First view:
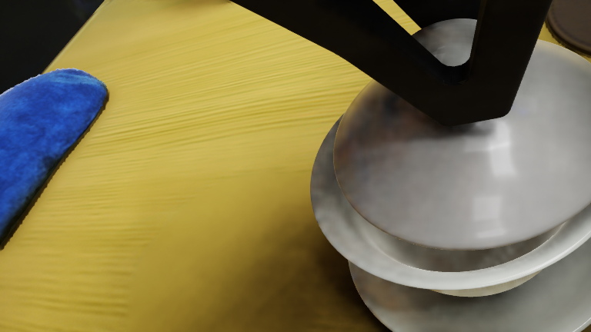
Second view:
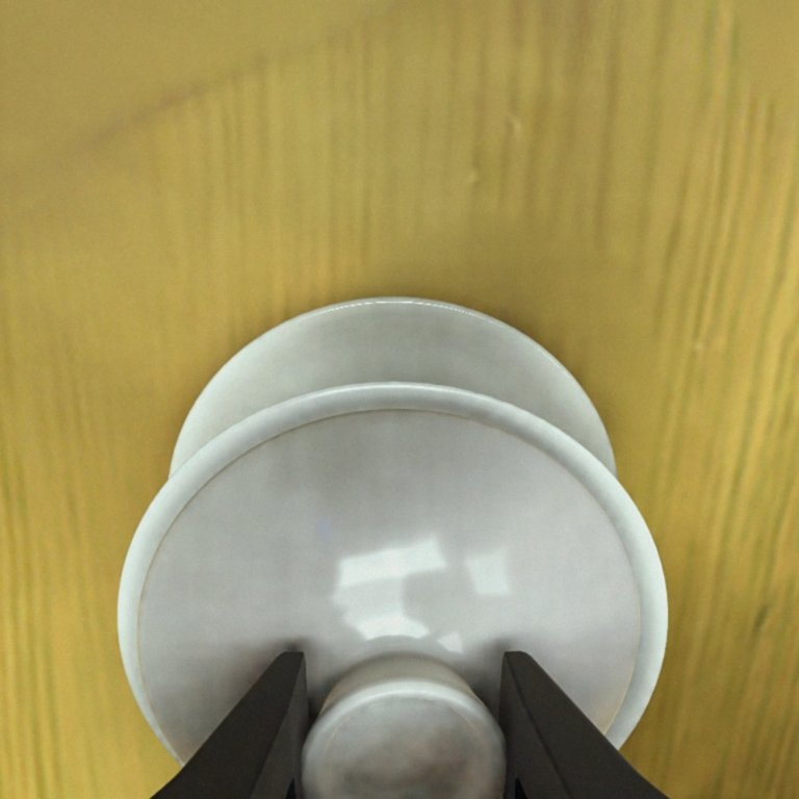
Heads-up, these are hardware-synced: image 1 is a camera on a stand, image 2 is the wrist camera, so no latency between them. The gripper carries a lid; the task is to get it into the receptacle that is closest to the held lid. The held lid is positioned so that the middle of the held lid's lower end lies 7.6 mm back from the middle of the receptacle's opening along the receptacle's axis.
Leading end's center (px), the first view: [461, 130]
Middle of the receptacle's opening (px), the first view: [446, 150]
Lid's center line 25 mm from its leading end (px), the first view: [447, 64]
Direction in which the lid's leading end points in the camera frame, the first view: [0.40, 0.58, 0.71]
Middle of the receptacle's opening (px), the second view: [391, 641]
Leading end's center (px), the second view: [391, 641]
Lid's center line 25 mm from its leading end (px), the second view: [403, 756]
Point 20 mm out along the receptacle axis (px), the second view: [391, 726]
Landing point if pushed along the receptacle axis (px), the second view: [391, 612]
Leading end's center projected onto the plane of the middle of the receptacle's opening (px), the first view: [465, 148]
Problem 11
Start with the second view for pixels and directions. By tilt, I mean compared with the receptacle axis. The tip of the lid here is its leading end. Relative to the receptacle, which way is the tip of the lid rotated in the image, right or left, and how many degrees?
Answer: Left, 3 degrees
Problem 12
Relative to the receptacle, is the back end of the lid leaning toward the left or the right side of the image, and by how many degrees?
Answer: Toward the right side, 3 degrees
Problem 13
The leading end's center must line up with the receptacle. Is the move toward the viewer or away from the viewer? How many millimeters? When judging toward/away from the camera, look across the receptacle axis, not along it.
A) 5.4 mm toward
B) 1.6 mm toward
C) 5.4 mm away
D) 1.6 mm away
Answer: C
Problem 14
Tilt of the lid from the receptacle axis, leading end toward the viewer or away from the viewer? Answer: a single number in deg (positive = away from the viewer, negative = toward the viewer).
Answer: 2
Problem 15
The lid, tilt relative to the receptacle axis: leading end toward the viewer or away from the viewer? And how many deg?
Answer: Away, 2 deg
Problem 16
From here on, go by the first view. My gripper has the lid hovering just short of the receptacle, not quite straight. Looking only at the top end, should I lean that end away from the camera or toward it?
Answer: Away from the camera.
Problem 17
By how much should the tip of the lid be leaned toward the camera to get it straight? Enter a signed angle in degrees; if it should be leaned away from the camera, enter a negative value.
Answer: 3°
